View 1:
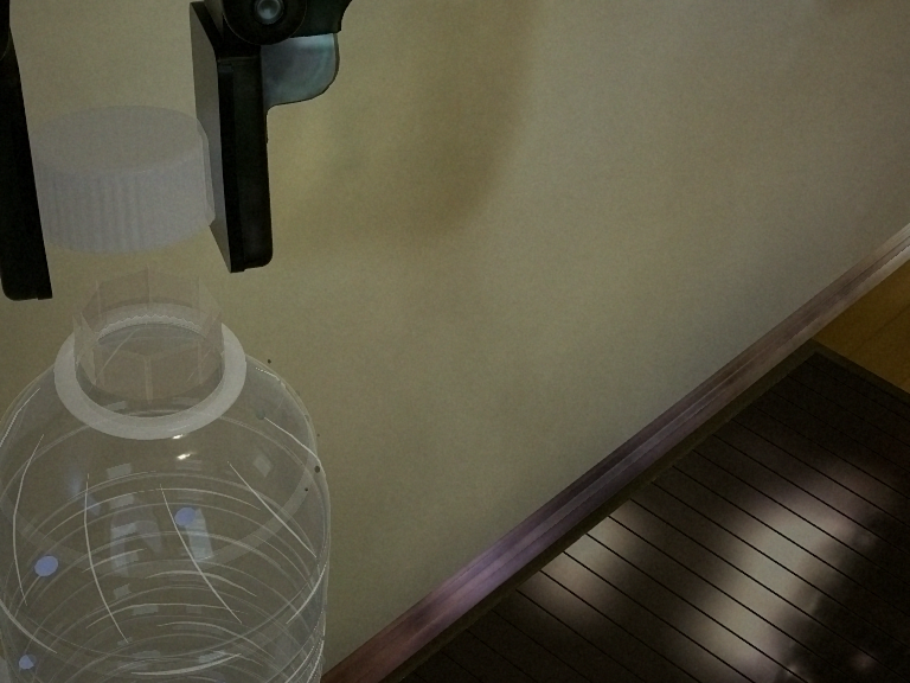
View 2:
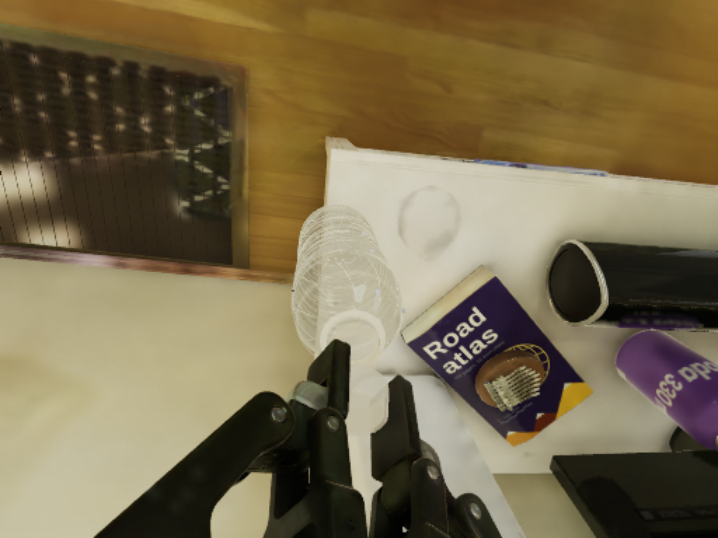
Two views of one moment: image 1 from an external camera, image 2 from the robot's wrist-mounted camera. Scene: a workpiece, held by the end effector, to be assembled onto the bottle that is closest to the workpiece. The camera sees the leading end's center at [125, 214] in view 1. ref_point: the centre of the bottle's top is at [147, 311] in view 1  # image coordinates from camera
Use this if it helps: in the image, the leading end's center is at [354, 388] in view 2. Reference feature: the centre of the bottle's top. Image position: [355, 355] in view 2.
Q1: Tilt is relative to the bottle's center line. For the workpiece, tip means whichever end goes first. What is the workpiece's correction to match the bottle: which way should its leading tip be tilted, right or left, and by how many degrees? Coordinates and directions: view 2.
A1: Left, 10 degrees
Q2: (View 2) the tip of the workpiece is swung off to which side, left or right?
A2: right
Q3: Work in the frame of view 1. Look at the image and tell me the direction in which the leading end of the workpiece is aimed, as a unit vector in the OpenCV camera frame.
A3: [-0.01, 0.87, 0.49]
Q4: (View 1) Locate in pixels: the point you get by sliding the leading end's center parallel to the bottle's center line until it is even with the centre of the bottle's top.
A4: [130, 290]
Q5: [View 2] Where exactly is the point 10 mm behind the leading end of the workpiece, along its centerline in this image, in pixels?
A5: [352, 407]
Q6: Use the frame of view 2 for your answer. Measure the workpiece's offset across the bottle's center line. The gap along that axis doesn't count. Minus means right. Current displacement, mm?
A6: 2.7 mm
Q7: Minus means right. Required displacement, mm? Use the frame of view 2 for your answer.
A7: -2.7 mm
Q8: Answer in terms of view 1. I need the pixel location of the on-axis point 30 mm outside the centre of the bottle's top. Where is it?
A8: [138, 164]
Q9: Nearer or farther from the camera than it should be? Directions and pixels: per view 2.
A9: farther
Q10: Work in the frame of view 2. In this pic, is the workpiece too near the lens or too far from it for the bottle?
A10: Too far
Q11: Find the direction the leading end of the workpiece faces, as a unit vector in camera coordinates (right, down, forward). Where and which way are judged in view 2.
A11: [0.06, -0.54, 0.84]
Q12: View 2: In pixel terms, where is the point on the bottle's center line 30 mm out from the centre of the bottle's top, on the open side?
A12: [362, 398]
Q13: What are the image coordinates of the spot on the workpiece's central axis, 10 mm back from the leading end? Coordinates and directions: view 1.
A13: [119, 156]
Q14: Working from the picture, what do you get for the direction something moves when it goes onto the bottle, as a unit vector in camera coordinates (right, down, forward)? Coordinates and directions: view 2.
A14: [-0.10, -0.36, 0.93]
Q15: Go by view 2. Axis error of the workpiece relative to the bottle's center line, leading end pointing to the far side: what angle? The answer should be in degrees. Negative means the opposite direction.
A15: -11
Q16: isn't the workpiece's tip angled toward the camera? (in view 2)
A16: yes
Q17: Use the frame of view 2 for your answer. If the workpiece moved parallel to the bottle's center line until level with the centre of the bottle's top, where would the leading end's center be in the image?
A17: [351, 365]
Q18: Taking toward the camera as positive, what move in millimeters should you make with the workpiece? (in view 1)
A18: 5.4 mm
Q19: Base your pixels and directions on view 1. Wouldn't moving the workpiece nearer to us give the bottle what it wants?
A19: Yes
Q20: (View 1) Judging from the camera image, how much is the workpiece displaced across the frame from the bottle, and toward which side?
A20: 2.5 mm toward the left
